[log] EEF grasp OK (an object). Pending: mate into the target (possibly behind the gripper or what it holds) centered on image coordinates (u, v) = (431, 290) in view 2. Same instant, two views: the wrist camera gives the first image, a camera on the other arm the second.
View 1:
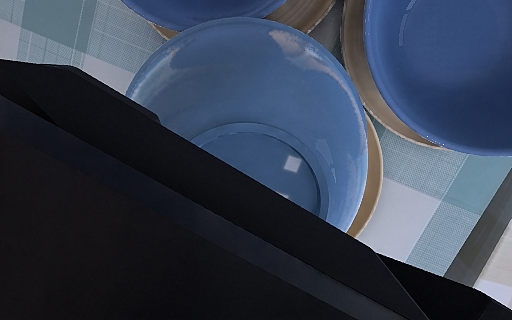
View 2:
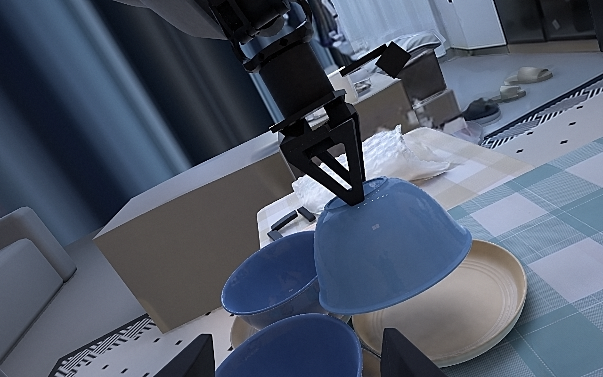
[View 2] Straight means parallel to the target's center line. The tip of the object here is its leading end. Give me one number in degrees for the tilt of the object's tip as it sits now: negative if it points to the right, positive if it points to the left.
-2°

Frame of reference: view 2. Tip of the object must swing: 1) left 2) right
1

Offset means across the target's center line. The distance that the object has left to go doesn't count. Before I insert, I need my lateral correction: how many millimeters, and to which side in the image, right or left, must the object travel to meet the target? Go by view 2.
27 mm, right

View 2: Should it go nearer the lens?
No

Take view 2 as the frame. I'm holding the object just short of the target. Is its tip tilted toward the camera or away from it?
Toward the camera.
